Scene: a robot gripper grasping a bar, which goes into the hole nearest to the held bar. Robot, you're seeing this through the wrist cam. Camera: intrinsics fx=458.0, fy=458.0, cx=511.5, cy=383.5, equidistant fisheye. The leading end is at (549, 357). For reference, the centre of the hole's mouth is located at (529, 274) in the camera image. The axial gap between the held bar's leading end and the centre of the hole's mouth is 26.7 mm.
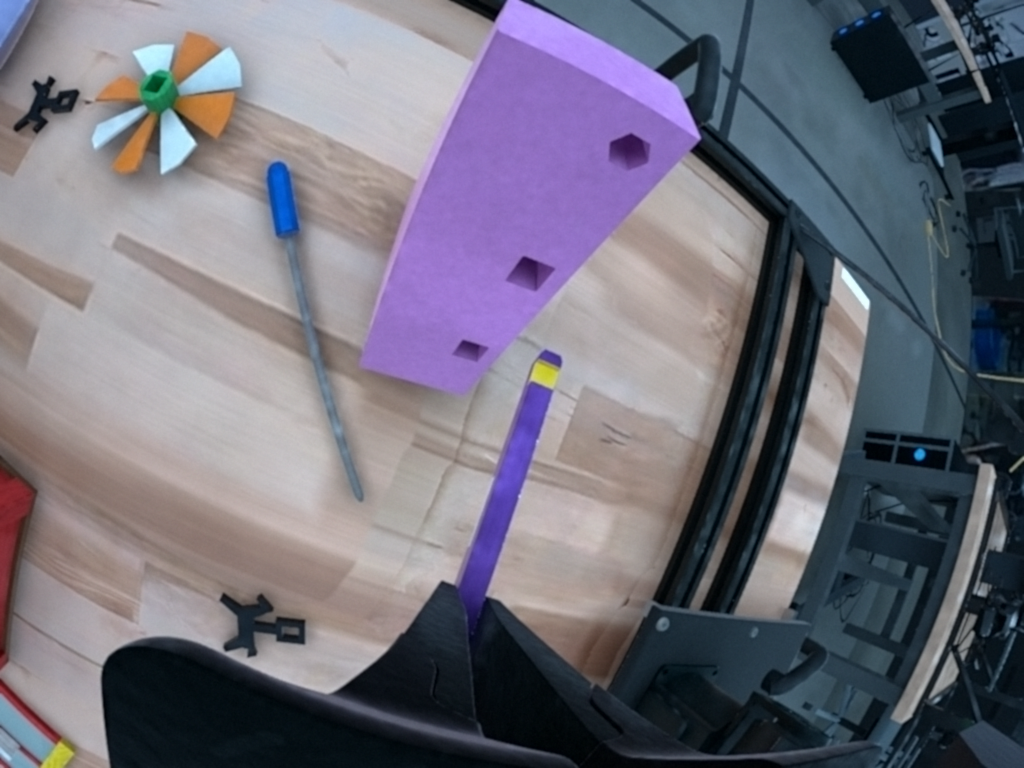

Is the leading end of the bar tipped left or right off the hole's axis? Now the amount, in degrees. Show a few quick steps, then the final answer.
Leading end at (549, 357)
50 mm back along its center line: (483, 549)
If it were straight, that would be at (537, 559)
The difference has a component of 55.0 px left
At about 4.68 px/mm, that's 55.0 / 4.68 = 11.8 mm
Its tail end leans asin(11.8 / 50) = 14° that way, so its leading end points right
Answer: 14° right
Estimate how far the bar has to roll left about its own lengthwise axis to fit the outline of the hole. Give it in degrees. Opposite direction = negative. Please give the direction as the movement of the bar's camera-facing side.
-9
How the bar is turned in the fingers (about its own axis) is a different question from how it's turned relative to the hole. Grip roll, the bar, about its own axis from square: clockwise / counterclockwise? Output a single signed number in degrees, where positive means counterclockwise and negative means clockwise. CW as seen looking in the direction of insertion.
6
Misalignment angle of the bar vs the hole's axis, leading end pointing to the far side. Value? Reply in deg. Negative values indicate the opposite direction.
-1
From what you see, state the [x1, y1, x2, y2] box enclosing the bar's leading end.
[534, 346, 564, 367]
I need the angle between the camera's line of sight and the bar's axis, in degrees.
60
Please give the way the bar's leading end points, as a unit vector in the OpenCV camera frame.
[0.31, -0.85, 0.43]
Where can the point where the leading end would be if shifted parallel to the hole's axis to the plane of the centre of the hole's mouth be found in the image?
(552, 277)
